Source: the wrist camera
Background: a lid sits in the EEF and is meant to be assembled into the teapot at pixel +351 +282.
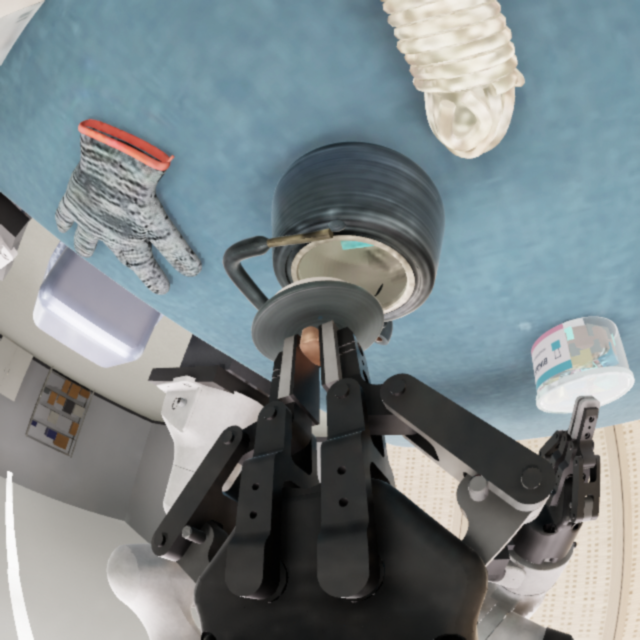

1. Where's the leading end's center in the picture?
(315, 312)
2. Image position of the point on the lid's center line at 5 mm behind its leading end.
(317, 320)
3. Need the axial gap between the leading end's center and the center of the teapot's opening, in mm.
13.8 mm
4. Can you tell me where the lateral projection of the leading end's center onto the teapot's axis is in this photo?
(348, 305)
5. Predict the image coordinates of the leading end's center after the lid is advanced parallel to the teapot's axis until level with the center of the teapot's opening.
(320, 290)
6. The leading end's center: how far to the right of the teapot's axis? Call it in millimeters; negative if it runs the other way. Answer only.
-14.3
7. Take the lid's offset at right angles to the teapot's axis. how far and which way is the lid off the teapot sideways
14.3 mm left
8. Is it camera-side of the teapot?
No.
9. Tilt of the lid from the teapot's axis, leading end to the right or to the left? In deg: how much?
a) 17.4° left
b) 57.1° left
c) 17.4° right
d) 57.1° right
a
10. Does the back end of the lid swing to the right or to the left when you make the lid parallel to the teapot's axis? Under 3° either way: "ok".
left
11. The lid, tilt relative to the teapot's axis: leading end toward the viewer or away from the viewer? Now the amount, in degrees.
away, 8.8°
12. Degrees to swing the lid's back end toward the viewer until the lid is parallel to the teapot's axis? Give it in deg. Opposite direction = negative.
-8.8
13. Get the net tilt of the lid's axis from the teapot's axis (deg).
19.4°
